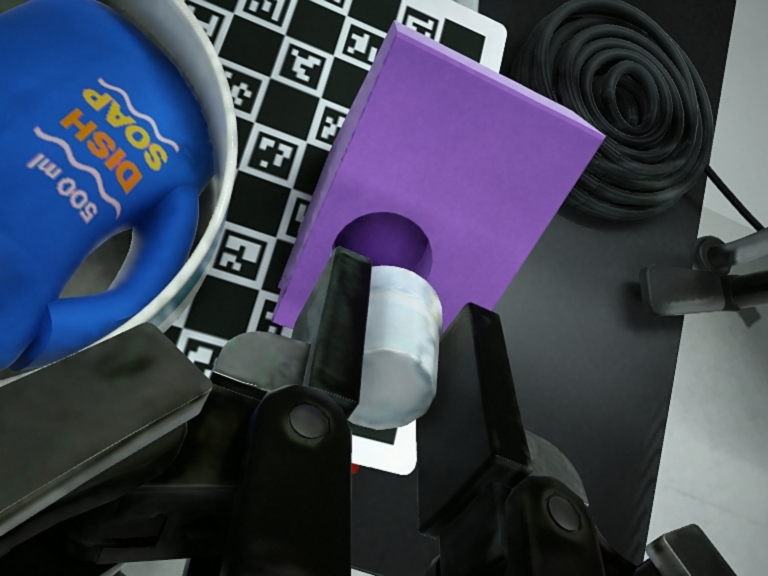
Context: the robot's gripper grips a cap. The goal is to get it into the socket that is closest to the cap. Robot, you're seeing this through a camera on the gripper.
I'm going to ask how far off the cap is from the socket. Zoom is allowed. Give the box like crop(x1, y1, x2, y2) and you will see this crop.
crop(230, 100, 560, 430)
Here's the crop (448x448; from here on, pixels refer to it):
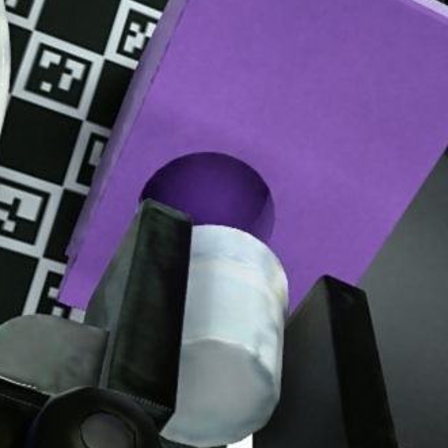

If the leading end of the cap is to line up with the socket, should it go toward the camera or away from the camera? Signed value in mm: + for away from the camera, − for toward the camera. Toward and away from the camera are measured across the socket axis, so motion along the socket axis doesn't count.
3

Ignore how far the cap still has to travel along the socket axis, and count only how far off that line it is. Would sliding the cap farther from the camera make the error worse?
No

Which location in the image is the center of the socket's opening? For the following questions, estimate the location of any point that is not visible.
[205, 217]

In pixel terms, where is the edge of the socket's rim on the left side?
[134, 218]

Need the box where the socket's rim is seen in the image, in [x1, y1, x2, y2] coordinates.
[135, 152, 275, 277]

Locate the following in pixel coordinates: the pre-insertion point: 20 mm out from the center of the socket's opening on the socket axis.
[206, 270]

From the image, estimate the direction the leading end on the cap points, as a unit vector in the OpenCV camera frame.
[0.00, -0.51, 0.86]

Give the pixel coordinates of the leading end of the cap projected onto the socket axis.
[206, 311]

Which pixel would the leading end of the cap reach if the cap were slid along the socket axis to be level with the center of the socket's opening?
[206, 201]

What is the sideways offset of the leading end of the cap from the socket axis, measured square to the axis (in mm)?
3 mm
